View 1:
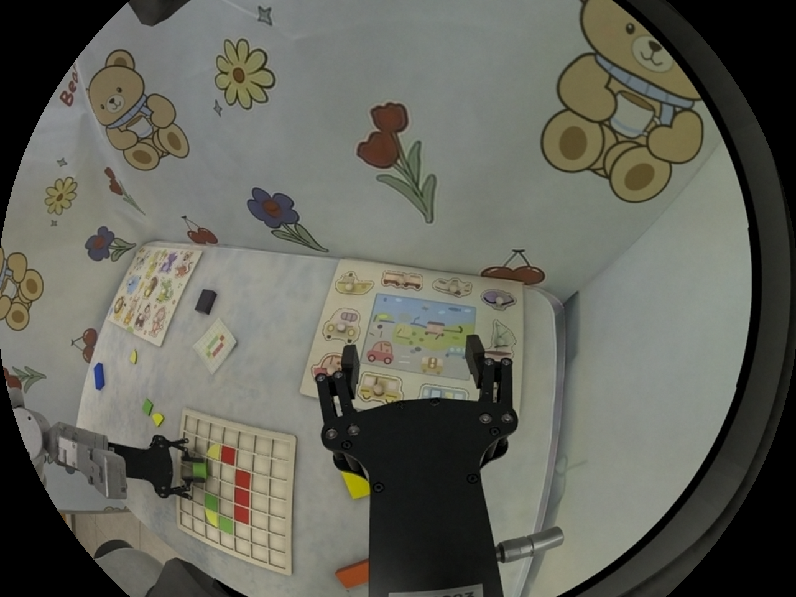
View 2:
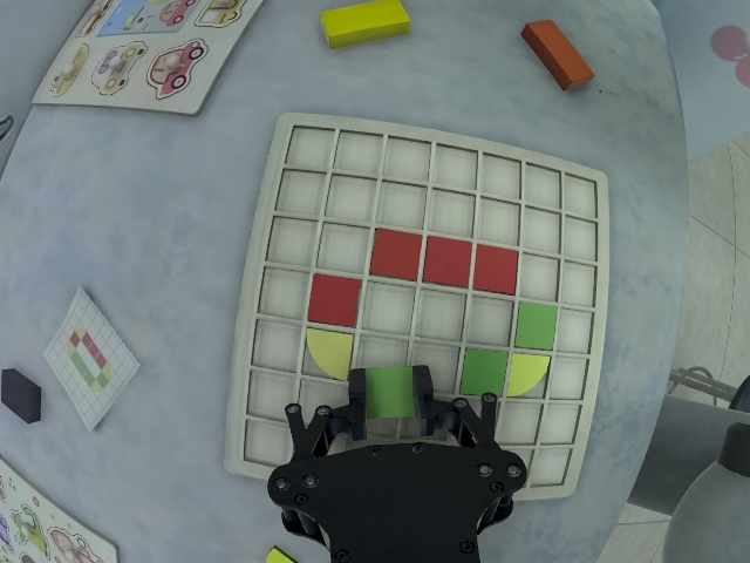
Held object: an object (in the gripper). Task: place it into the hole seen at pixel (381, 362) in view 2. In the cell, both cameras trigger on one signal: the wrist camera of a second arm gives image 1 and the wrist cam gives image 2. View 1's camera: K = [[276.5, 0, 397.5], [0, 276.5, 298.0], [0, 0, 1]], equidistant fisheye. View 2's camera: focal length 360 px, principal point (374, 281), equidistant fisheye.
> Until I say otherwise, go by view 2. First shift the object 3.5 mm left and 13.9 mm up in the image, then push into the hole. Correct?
Not yet. Swing the object's back end 6° down in the image, pivoting on its leading end. Turn it 11° clockwise, as seen from its back end. Then make that move, and slide it straight in.
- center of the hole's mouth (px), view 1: (212, 468)
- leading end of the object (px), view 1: (200, 469)
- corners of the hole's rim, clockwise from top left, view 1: (206, 458), (219, 462), (218, 478), (205, 473)
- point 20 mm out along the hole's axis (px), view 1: (203, 469)
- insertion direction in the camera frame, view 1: [0.06, 0.45, 0.89]
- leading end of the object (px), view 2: (389, 392)
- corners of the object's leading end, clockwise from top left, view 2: (363, 368), (413, 365), (415, 414), (365, 417)
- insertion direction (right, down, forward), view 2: [-0.03, 0.09, 1.00]
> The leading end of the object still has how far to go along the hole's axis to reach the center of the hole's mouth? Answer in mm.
Unclear from this far: roughly 6 to 27 mm. A closer look would help.
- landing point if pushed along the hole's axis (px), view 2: (388, 387)
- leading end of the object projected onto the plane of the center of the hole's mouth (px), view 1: (205, 469)
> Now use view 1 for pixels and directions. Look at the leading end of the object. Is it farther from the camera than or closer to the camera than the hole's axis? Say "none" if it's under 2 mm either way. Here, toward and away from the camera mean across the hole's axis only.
farther
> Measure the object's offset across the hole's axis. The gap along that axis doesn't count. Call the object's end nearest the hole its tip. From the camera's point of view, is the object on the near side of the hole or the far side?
The far side.
